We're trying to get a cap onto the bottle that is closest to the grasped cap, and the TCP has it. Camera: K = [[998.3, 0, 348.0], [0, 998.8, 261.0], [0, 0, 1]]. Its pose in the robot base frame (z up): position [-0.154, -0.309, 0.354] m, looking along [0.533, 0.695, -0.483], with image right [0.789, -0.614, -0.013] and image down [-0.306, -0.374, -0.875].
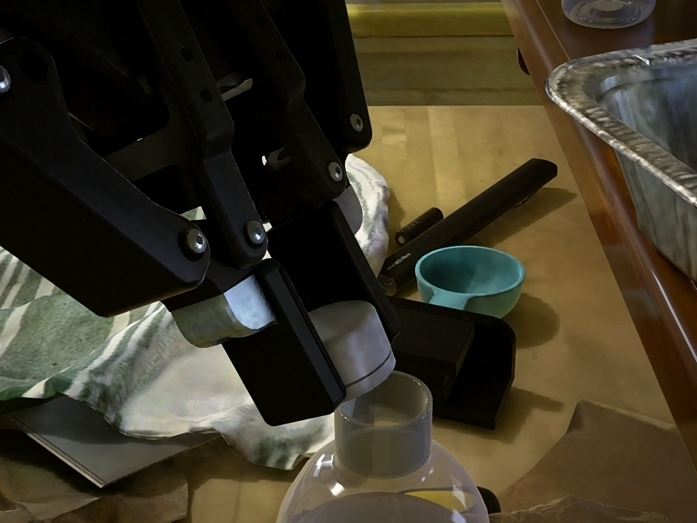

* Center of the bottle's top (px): (383, 397)
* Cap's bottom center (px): (344, 379)
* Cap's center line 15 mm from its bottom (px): (323, 324)
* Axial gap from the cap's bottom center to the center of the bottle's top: 14.6 mm
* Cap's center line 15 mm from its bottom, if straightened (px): (343, 326)
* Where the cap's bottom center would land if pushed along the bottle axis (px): (345, 427)

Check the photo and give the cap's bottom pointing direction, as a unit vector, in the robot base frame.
[0.15, -0.35, -0.93]

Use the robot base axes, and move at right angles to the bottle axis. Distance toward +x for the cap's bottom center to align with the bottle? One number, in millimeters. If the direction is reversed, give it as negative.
+15.0

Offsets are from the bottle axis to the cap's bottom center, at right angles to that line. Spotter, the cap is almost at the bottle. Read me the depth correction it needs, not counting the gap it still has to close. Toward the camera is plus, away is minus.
-12.1 mm

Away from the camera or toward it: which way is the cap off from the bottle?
toward

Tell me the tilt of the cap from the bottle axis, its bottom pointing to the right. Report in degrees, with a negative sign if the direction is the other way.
+19

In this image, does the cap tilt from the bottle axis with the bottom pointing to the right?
Yes

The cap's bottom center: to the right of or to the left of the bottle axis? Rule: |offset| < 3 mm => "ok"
Left

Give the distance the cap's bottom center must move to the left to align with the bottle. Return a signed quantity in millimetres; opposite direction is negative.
-9.6

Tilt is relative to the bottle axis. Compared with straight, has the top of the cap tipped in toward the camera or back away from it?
It has tipped 11 degrees back away from the camera.

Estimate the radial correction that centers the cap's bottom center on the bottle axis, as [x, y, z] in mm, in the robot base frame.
[15.0, 3.5, 0.0]
